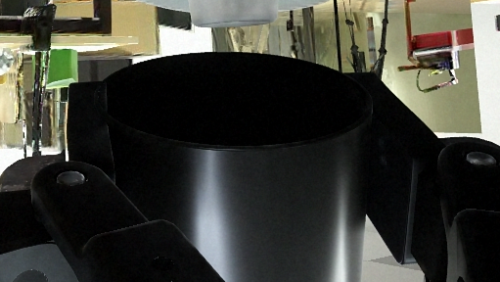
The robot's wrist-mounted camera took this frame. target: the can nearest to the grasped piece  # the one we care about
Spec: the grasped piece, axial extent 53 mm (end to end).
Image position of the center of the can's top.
(235, 24)

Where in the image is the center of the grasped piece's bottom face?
(229, 91)

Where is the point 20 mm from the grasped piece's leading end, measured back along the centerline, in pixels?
(228, 186)

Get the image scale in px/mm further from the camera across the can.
0.4

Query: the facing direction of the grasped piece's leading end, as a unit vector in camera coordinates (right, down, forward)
[-0.03, -0.97, -0.23]

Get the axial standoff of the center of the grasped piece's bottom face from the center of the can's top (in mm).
13 mm

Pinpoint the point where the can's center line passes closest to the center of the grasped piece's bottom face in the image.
(239, 91)

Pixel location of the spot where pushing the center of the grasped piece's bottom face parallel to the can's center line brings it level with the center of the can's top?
(225, 24)

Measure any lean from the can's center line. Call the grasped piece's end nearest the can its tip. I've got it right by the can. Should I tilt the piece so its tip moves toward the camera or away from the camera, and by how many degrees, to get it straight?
Tip away from the camera, 20°

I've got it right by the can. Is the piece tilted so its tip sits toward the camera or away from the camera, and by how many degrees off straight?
Tip toward the camera, 20°

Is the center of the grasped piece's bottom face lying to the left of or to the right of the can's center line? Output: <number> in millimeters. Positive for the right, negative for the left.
-2

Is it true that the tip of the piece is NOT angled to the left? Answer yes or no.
yes

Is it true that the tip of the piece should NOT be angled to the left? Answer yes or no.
no

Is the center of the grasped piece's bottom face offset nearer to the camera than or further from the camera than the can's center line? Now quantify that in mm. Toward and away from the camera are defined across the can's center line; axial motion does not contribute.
Can't tell exactly from this view: probably between 4 mm nearer and 7 mm further. A closer look or another angle would help.
